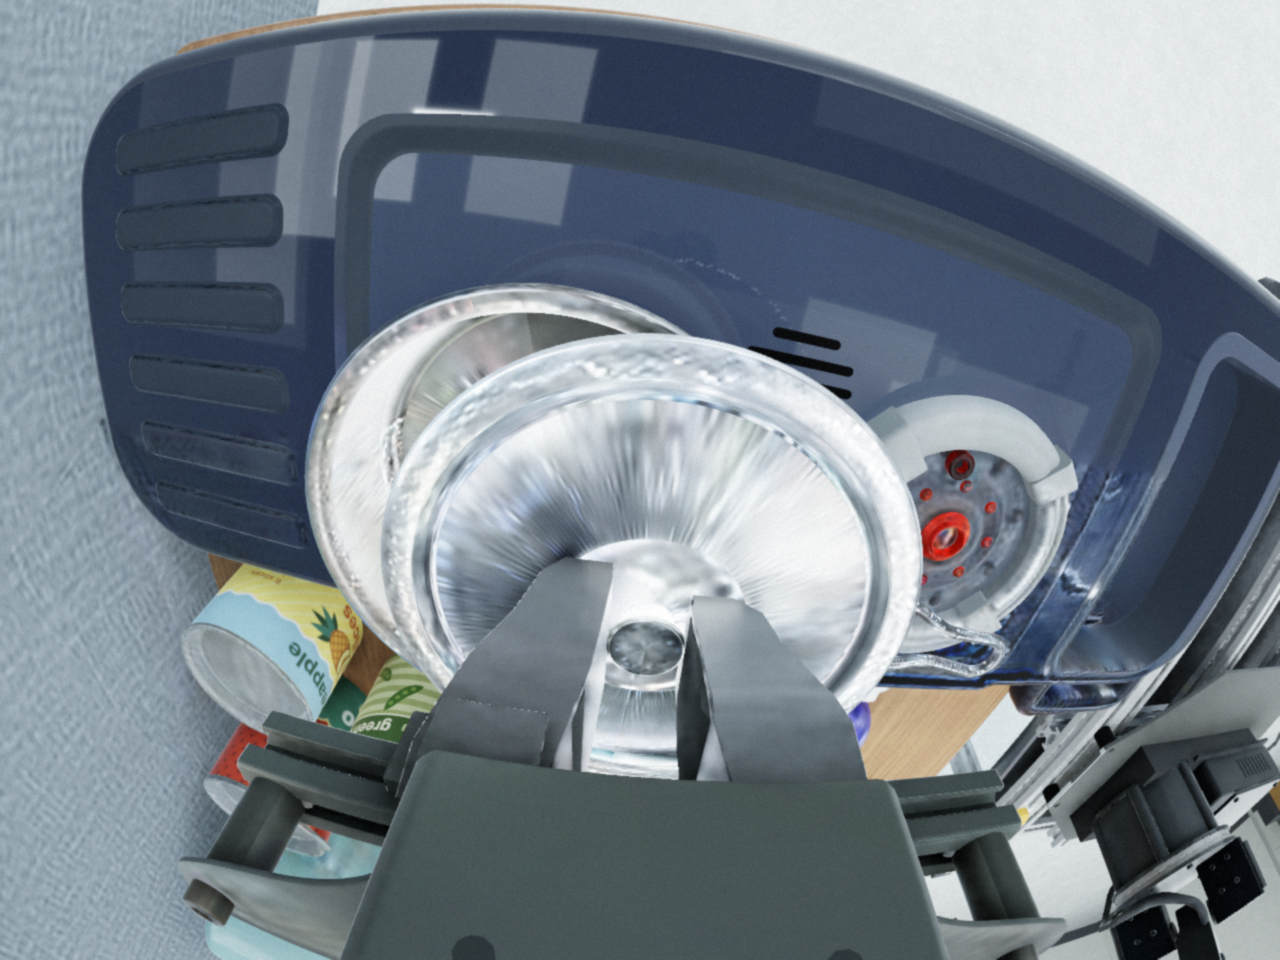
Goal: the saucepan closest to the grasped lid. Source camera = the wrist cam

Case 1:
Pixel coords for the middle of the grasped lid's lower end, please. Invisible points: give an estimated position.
(648, 610)
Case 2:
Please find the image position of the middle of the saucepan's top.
(533, 554)
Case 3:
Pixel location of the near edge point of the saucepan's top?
(575, 287)
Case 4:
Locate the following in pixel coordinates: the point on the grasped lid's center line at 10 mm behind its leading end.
(645, 647)
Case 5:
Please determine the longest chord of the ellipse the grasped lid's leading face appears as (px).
458 px
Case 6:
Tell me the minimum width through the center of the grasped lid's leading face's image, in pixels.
371 px
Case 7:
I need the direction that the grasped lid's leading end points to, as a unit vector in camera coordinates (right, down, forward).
[0.05, -0.44, 0.90]
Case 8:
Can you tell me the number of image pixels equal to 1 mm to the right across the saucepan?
5.3
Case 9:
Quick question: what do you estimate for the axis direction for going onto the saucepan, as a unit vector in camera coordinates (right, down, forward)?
[0.06, -0.47, 0.88]
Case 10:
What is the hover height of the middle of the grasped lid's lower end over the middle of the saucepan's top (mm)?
6 mm
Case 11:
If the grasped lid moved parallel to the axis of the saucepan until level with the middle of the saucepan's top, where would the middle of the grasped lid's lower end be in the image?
(649, 590)
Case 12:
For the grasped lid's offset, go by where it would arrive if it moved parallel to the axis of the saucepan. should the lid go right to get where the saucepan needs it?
no
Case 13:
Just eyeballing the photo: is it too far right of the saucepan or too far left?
It's too far right.
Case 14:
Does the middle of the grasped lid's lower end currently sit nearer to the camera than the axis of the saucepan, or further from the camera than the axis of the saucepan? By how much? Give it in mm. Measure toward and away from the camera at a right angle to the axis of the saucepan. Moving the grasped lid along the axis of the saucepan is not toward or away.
further, 3 mm
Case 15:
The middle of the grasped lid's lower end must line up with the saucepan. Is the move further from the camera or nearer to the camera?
nearer
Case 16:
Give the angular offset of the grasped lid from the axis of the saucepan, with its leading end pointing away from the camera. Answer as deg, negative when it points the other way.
+3
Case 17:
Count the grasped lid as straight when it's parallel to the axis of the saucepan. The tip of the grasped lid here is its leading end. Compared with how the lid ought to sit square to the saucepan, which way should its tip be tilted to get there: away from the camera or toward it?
Toward it
